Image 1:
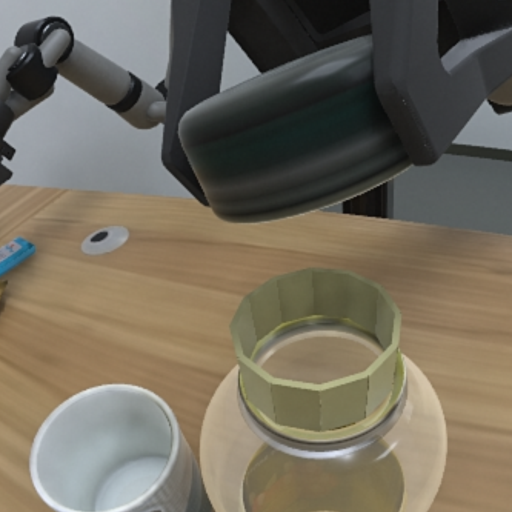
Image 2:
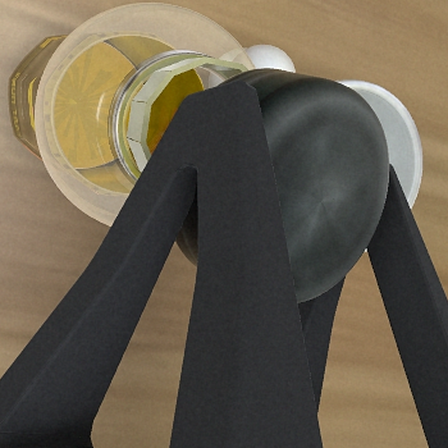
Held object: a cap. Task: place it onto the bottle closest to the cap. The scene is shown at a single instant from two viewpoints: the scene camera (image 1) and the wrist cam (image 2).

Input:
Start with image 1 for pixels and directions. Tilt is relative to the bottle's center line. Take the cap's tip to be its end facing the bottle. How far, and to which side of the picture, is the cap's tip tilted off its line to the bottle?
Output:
16° to the right

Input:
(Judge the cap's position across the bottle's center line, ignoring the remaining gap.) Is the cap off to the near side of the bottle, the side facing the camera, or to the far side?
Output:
far

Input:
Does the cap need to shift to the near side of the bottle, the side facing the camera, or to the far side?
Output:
near

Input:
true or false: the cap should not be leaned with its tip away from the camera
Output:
false

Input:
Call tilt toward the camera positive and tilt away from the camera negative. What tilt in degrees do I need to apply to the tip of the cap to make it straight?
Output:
-9°

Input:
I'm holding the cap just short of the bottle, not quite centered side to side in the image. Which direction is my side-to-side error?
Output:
Rightward.

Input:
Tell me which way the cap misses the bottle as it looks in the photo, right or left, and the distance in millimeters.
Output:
Right, 3.4 millimeters

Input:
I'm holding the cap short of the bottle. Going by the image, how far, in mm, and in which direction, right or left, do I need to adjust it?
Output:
3.4 mm, left
